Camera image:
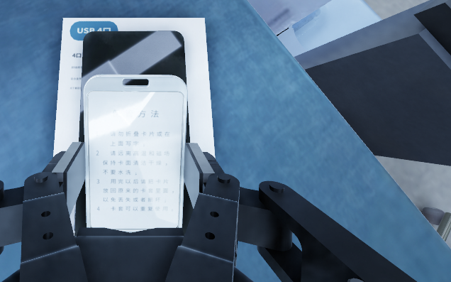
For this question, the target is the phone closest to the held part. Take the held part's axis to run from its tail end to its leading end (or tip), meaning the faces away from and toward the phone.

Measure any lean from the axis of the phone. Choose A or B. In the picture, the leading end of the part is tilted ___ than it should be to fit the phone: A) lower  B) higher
B
